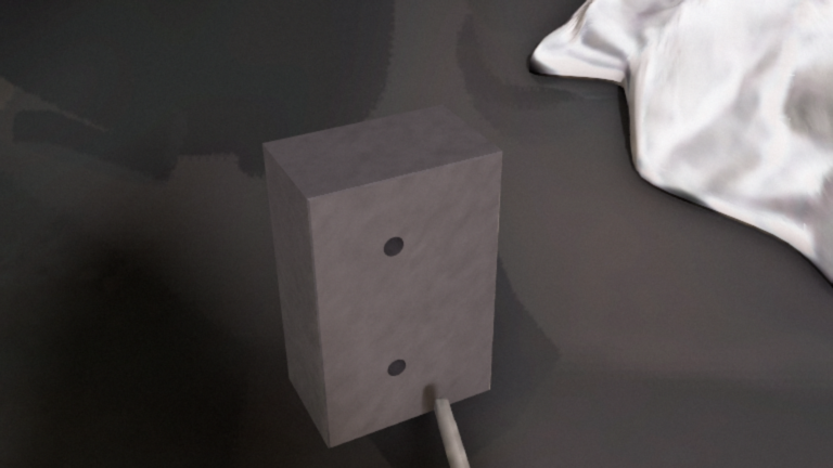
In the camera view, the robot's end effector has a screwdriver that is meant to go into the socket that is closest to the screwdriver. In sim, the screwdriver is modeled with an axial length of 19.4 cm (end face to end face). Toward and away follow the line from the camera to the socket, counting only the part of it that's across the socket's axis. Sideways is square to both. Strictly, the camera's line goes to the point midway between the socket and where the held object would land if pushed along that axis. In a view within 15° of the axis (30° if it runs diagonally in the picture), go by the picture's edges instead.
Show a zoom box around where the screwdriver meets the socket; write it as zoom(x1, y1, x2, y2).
zoom(320, 298, 490, 468)
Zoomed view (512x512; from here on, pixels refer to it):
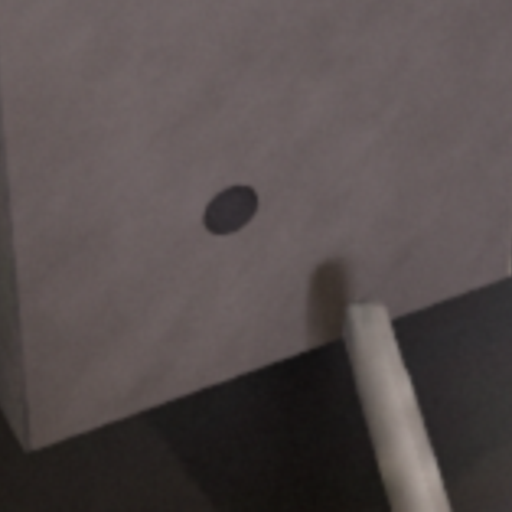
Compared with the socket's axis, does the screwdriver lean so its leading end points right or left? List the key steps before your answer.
Leading end at (360, 309)
10 mm back along its center line: (384, 387)
If it were straight, that would be at (415, 381)
The difference has a component of 28.3 px left
At about 11.75 px/mm, that's 28.3 / 11.75 = 2.4 mm
Its rear end leans asin(2.4 / 10) = 14° that way, so its leading end points right
Answer: Right
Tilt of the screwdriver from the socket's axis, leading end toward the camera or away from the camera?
Away
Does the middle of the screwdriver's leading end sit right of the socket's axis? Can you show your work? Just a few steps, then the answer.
Leading end at (360, 309), socket at (231, 210)
Gap along the axis ≈ 18.2 mm
Pushed straight in, it lands at (269, 189)
Its miss has a component of 43.2 px right
Scale that way ≈ 10.73 px/mm
Offset = 43.2 / 10.73 = 4.0 mm
Answer: Yes
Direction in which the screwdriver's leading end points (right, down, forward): [-0.18, -0.51, 0.84]
